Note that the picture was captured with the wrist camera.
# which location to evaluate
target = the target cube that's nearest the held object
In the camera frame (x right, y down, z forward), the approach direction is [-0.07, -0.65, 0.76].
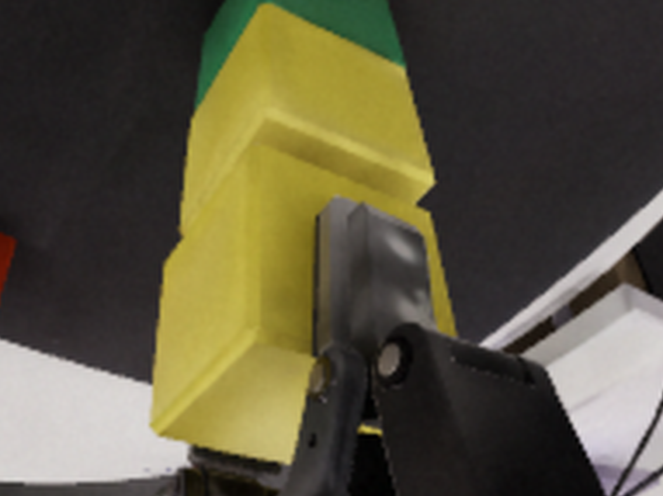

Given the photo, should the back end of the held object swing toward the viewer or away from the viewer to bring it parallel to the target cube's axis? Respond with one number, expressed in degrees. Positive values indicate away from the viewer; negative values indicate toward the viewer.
0
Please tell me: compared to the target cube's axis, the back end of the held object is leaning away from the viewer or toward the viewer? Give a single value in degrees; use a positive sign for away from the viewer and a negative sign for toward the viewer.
0
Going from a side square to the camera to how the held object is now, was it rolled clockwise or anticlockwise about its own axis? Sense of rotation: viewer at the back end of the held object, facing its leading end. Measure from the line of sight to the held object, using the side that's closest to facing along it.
clockwise
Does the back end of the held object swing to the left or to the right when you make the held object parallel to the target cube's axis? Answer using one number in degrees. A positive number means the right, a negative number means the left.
0
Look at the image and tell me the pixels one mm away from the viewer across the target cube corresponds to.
2.7
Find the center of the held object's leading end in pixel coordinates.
(294, 237)
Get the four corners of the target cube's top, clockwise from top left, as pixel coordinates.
(264, 112), (437, 184), (335, 290), (177, 239)
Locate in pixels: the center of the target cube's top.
(304, 213)
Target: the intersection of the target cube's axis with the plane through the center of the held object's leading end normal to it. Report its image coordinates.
(305, 230)
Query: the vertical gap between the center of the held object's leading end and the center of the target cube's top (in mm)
5.6 mm
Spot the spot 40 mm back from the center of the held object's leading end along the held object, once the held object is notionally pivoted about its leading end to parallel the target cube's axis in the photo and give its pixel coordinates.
(301, 378)
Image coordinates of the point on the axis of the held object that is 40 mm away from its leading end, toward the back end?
(300, 378)
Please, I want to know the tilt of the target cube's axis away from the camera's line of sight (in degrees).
47°
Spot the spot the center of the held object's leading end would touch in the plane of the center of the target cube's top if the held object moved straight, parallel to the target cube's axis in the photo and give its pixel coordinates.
(293, 220)
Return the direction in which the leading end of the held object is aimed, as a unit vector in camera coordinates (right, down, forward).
[-0.07, -0.65, 0.76]
